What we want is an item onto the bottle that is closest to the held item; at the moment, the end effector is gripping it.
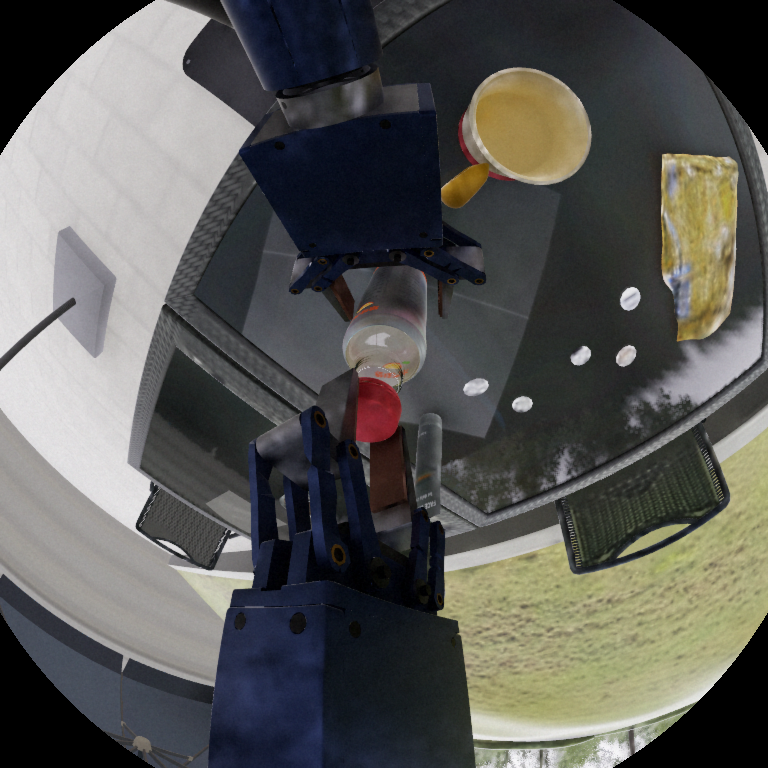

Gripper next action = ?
Move the item 2 mm right and 3 mm towards the camera. Then slide it straight on.
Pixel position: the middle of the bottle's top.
[376, 385]
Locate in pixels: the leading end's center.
[369, 400]
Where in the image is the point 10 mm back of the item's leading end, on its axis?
[366, 412]
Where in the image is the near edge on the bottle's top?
[380, 366]
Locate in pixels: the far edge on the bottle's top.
[372, 402]
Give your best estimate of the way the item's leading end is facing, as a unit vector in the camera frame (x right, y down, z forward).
[0.12, -0.65, 0.75]
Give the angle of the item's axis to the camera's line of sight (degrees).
45
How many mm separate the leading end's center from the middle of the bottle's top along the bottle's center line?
11 mm
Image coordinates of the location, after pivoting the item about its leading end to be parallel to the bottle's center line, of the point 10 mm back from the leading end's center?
[366, 412]
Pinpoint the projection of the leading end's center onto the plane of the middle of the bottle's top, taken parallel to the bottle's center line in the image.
[372, 387]
